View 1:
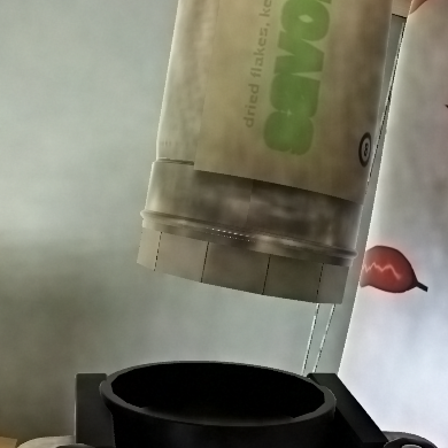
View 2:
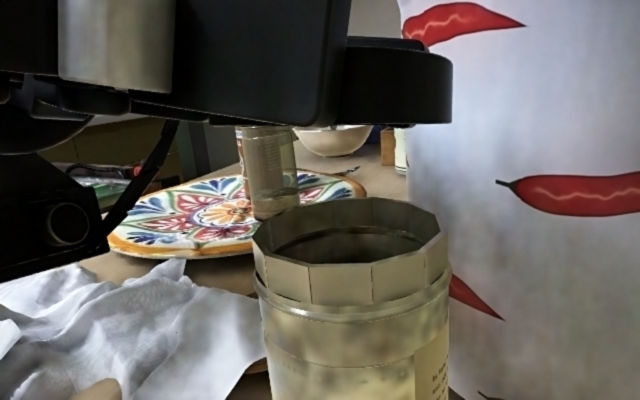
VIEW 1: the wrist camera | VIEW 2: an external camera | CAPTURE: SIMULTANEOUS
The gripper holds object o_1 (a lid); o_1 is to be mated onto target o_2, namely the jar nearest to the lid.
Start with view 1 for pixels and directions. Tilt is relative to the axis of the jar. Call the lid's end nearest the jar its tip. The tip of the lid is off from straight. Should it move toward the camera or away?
away
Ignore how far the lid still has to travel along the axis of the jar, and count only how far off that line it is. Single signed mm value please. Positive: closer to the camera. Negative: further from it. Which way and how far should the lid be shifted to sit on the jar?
-2.4
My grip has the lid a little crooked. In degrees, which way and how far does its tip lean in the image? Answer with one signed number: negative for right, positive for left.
7.6°
